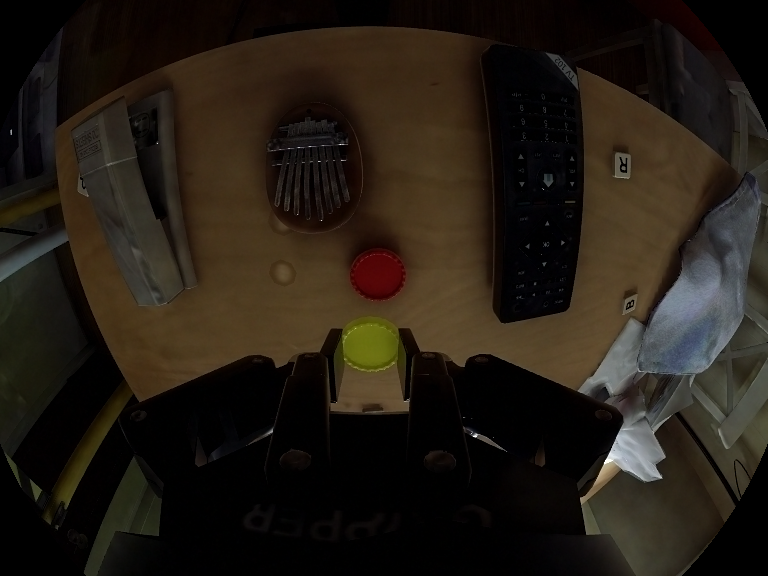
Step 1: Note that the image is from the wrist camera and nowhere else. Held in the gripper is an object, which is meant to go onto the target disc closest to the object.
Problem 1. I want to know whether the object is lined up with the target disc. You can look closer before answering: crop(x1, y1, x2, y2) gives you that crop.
crop(300, 250, 460, 410)
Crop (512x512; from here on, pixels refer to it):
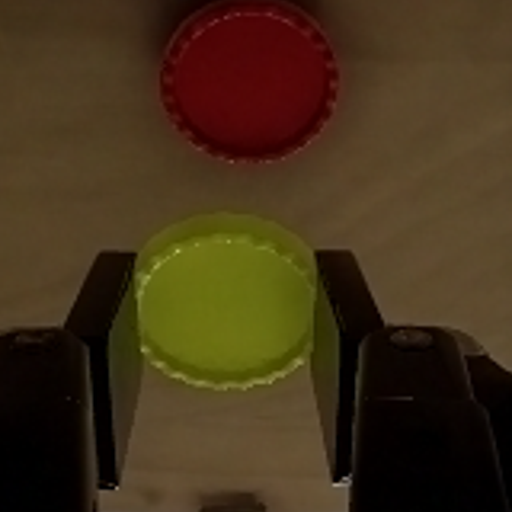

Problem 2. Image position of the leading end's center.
(226, 293)

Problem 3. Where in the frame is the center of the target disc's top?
(250, 87)

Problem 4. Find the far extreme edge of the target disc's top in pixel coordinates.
(251, 165)

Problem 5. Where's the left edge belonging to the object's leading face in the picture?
(127, 293)

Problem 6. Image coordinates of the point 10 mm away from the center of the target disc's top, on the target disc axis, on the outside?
(251, 111)

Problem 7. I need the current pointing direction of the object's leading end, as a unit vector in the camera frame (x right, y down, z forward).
[-0.03, -0.46, 0.89]

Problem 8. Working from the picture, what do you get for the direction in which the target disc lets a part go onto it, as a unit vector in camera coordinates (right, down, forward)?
[-0.04, -0.45, 0.89]

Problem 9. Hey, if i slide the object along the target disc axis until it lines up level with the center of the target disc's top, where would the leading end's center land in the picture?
(226, 189)

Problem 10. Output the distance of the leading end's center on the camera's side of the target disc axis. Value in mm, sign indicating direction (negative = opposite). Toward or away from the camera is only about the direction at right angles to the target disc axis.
-21.3

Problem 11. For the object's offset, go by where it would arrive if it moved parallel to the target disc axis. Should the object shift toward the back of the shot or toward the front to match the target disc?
Toward the front

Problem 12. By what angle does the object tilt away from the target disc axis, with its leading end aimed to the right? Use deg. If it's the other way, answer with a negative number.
0.4
